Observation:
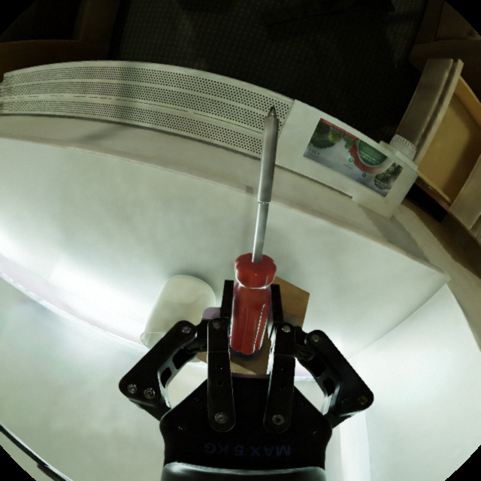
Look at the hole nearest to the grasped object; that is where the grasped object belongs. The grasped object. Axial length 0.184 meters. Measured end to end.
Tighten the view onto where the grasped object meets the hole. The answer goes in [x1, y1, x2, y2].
[160, 210, 340, 390]
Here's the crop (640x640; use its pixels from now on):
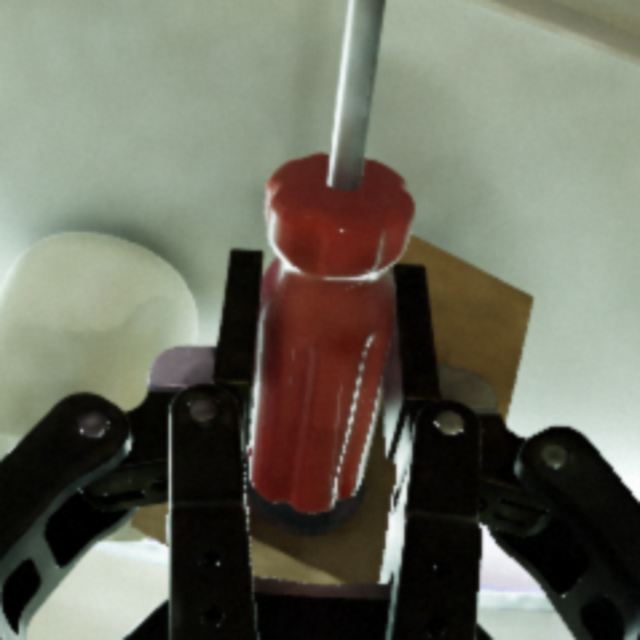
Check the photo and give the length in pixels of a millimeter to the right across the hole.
3.7
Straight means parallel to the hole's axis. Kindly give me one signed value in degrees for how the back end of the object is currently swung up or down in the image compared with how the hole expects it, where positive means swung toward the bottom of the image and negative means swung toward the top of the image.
-13.8°
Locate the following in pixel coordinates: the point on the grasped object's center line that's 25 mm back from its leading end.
(314, 409)
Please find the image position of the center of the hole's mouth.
(300, 472)
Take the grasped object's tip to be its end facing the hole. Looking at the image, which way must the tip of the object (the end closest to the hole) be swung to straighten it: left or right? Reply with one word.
left
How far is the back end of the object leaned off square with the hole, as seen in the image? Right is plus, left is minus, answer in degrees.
-12.5°
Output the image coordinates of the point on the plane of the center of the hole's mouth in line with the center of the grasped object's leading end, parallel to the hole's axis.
(299, 478)
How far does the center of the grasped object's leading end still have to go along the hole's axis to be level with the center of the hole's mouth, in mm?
4.0 mm
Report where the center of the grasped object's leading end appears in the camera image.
(304, 473)
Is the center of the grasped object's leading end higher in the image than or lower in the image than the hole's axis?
lower
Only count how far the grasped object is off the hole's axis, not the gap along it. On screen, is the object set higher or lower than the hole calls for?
lower
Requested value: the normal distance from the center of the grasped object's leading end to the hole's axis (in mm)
2.0
